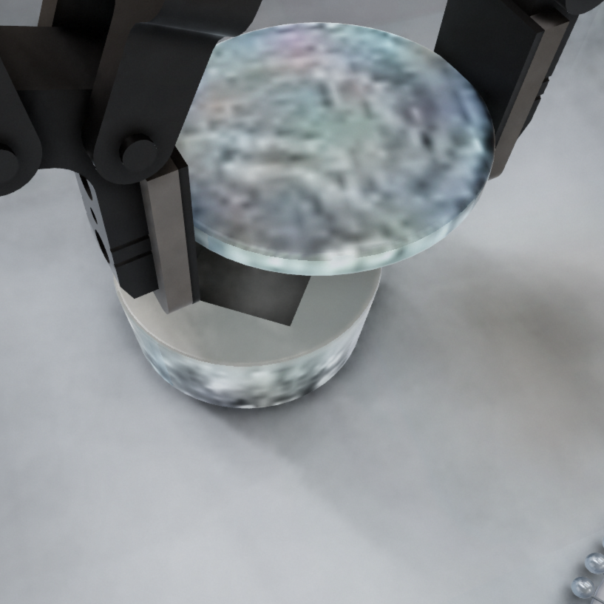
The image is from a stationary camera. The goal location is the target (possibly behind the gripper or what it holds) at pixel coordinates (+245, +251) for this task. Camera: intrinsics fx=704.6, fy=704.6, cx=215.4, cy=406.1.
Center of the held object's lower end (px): (313, 146)
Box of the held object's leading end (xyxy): [144, 42, 489, 277]
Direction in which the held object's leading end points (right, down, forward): [0.06, 0.50, 0.87]
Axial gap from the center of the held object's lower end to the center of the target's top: 27.2 mm
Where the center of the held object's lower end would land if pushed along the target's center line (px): (305, 243)
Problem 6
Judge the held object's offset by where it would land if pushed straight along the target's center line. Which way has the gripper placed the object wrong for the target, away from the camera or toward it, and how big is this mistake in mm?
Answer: Away from the camera, 2.4 mm.
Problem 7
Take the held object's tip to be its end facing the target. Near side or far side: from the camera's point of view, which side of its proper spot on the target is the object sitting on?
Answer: Far side
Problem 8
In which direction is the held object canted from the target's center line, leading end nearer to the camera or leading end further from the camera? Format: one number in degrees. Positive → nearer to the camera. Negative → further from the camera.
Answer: 1
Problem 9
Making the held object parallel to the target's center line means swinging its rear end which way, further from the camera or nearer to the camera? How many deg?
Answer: 1° nearer
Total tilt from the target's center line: 1°
